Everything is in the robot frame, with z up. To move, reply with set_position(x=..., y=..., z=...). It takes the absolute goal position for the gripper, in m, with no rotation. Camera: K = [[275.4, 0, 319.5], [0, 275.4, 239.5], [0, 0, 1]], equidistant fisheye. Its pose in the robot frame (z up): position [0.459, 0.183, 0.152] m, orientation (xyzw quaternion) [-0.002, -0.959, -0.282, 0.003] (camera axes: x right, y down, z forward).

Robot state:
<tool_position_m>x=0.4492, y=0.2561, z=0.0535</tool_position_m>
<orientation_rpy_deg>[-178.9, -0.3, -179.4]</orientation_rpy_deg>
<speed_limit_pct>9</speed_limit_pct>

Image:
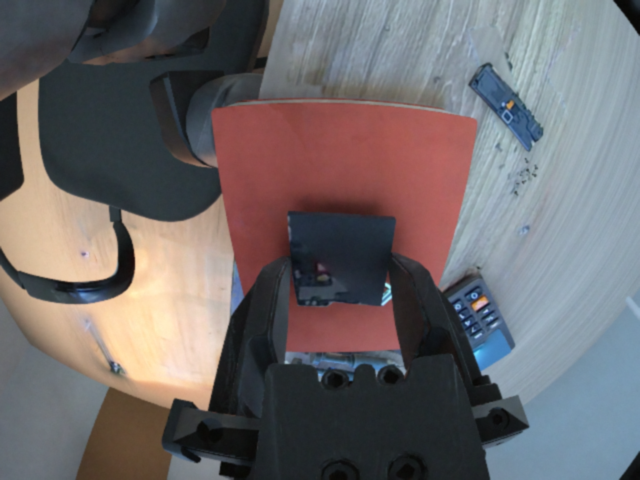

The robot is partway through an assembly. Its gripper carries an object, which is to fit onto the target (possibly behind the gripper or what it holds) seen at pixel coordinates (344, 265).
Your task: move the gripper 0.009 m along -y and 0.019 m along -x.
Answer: set_position(x=0.4302, y=0.2471, z=0.0535)
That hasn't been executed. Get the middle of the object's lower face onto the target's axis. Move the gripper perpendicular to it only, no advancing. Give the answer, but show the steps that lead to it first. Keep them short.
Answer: Now at x=0.4492, y=0.2561, z=0.0535
Move by x=-0.0029, y=0.0121, z=0.0000
x: 0.4492 - 0.0029 = 0.4463
y: 0.2561 + 0.0121 = 0.2682
z: 0.0535 + 0.0000 = 0.0535
Answer: set_position(x=0.4463, y=0.2682, z=0.0535)
